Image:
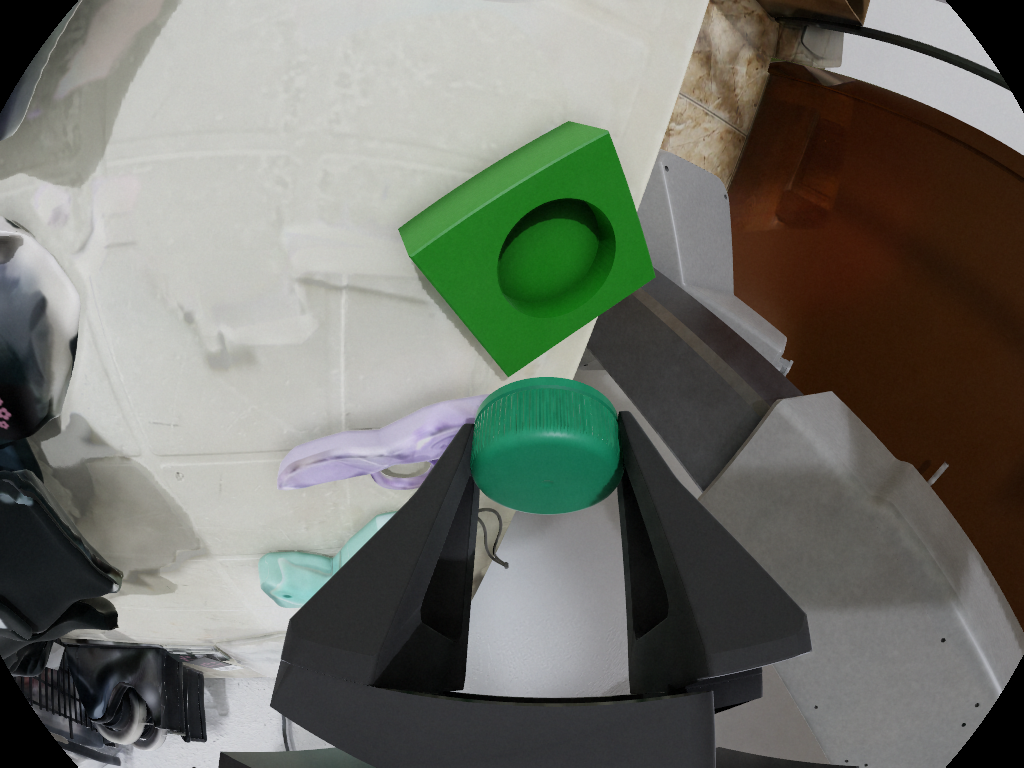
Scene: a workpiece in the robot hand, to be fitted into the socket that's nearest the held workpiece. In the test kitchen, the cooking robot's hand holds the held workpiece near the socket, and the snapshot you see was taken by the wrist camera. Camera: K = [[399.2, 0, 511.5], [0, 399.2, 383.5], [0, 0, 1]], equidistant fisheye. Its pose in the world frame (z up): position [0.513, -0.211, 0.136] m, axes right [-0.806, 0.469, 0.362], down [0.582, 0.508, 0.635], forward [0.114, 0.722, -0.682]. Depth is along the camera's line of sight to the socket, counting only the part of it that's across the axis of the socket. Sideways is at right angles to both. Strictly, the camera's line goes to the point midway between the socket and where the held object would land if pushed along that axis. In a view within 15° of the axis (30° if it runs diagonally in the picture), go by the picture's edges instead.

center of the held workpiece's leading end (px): [546, 429]
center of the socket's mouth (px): [560, 261]
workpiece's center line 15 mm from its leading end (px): [546, 471]
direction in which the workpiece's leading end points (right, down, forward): [0.06, -0.70, 0.71]
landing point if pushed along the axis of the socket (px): [499, 349]
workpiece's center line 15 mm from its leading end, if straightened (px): [569, 467]
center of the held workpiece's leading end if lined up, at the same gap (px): [629, 326]
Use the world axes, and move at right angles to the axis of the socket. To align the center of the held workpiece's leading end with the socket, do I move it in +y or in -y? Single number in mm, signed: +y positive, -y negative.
-16
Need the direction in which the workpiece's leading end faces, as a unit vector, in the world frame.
[-0.38, 0.19, -0.91]
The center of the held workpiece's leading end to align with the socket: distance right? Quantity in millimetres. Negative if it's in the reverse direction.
36
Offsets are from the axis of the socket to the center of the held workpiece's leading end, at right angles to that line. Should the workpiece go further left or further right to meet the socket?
right
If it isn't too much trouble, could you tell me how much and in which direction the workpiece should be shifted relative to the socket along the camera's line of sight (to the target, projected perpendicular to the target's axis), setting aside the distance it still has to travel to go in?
14 mm toward the camera
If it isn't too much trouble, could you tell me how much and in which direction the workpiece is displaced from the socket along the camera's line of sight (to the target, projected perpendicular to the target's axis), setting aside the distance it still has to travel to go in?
14 mm away from the camera
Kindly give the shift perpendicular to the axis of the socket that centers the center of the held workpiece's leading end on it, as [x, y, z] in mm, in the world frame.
[-35.6, -16.1, 0.0]
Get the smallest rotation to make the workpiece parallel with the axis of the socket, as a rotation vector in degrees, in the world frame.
[-11, -22, 0]
